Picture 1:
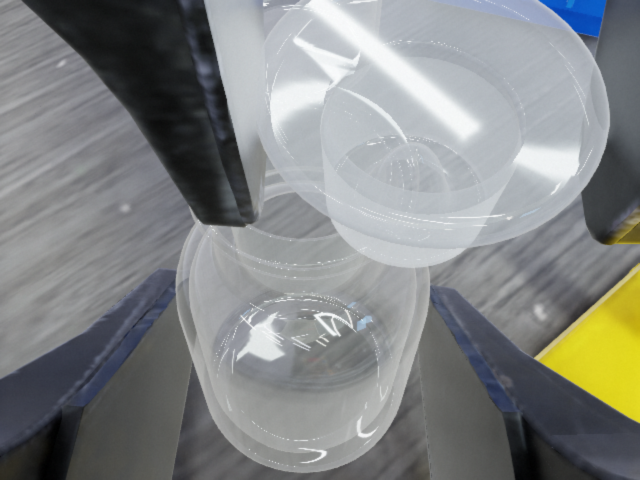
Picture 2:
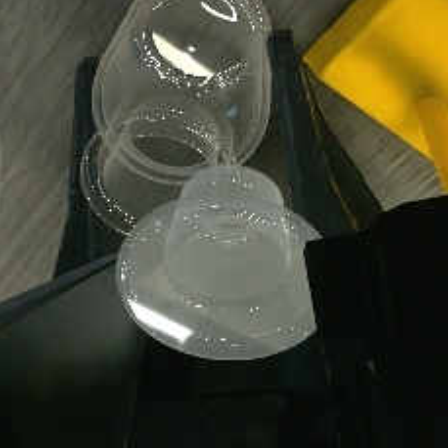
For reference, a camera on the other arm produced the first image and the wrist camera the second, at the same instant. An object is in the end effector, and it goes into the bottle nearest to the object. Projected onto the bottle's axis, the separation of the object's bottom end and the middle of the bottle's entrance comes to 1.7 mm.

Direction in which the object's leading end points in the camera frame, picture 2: [0.05, -0.50, 0.86]
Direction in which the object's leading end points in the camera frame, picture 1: [-0.02, 0.51, 0.86]
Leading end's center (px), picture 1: (405,197)

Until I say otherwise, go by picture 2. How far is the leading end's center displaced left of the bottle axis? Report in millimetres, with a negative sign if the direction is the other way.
-15
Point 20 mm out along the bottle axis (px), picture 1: (300,59)
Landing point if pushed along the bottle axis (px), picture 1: (404,204)
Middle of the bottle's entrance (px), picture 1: (301,165)
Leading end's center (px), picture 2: (231,206)
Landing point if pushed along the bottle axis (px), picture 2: (231,200)
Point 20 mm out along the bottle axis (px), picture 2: (139,255)

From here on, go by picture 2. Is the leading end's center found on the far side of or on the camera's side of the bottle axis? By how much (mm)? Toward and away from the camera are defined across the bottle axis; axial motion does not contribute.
Far side, 1 mm

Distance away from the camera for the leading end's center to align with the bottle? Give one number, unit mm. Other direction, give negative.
-1
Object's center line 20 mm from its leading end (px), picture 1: (428,95)
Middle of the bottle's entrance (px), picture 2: (158,185)
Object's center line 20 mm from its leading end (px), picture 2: (225,280)
